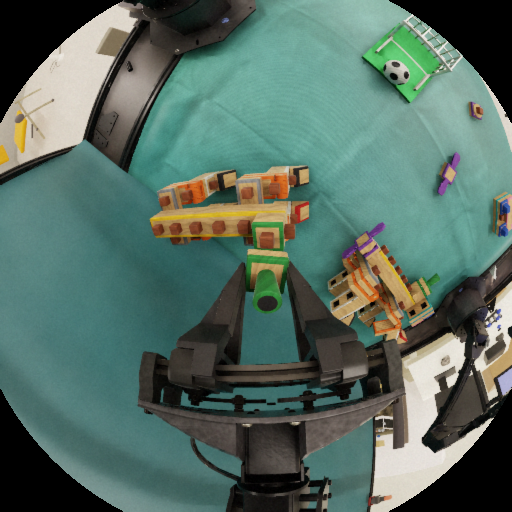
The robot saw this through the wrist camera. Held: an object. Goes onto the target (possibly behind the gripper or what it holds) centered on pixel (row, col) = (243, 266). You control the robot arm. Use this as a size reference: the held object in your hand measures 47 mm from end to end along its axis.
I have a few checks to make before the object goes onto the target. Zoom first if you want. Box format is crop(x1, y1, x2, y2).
crop(250, 220, 350, 320)
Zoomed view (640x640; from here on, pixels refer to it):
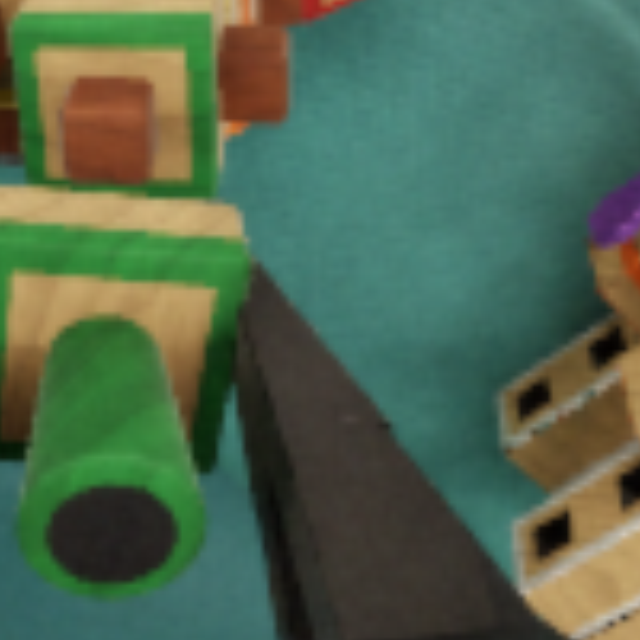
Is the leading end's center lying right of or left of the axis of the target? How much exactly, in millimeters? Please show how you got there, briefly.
Leading end at (100,301), target at (103,151)
Gap along the axis ≈ 32.9 mm
Pushed straight on, it lands at (135,171)
Its miss has a component of 36.6 px right
Scale that way ≈ 6.66 px/mm
Offset = 36.6 / 6.66 = 5.5 mm
=> Right, 5.5 mm
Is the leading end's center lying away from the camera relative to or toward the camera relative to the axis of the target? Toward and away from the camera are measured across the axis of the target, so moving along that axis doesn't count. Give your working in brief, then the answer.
Leading end at (100,301), target at (103,151)
Gap along the axis ≈ 32.9 mm
Pushed straight on, it lands at (135,171)
Its miss has a component of 10.8 px away from the camera
Scale that way ≈ 5.67 px/mm
Offset = 10.8 / 5.67 = 1.9 mm
=> Away
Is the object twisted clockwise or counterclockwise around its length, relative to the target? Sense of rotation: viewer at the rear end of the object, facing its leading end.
Clockwise
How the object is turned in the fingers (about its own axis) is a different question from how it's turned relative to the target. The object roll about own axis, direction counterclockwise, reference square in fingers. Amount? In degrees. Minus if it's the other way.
-9
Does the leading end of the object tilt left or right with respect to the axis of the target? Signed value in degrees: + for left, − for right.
+8
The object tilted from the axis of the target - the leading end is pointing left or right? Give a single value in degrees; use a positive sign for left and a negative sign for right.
+8
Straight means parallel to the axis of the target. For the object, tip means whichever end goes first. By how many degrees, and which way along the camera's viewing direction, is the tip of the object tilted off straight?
10° away from the camera
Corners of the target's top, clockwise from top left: (57,113), (142,114), (147,188), (65,186)
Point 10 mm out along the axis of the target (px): (92,185)
